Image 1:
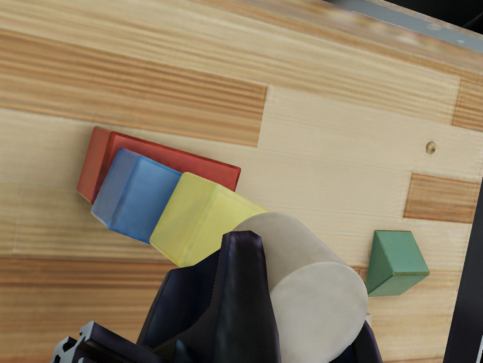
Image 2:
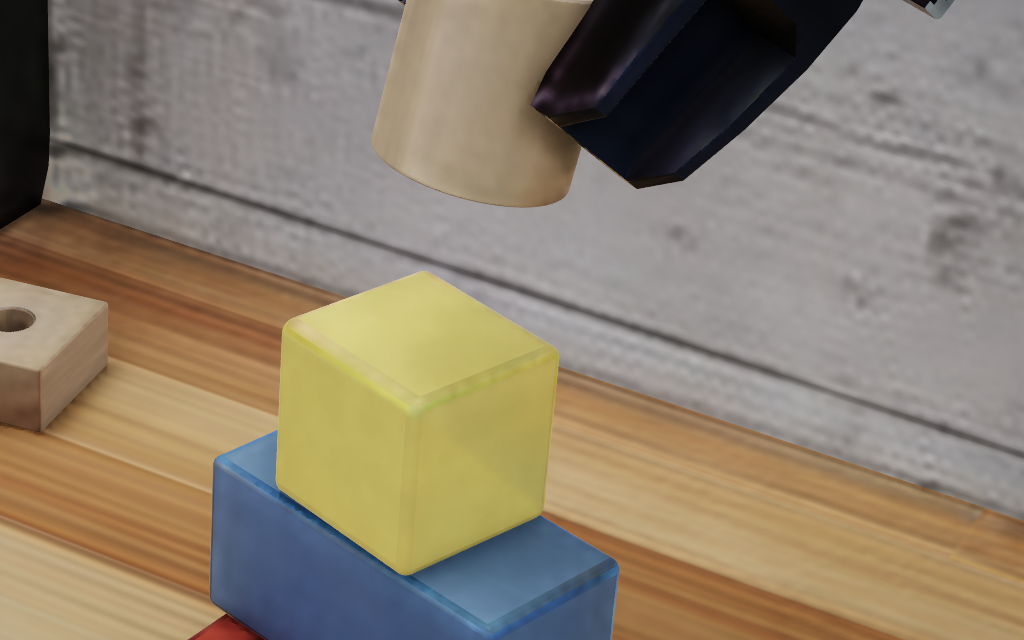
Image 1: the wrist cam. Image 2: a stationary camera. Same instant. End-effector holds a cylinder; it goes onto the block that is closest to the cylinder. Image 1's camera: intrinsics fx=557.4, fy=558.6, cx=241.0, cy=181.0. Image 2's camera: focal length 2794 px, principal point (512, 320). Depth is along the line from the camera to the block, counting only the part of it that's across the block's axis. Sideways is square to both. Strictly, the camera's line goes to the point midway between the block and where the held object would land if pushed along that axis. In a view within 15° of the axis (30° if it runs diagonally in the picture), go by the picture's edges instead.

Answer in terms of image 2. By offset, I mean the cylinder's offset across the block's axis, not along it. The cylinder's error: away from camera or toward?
Toward the camera.
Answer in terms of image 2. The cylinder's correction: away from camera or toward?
Away from the camera.
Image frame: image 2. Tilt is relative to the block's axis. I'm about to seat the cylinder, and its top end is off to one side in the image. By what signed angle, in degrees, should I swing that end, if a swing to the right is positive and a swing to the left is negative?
-10°
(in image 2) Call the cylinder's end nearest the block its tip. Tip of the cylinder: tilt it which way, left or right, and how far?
10° to the right
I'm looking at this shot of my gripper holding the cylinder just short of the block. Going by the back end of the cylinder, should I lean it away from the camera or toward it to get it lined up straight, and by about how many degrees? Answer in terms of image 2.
Toward the camera, 6°
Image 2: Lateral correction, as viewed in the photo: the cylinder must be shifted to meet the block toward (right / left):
Left
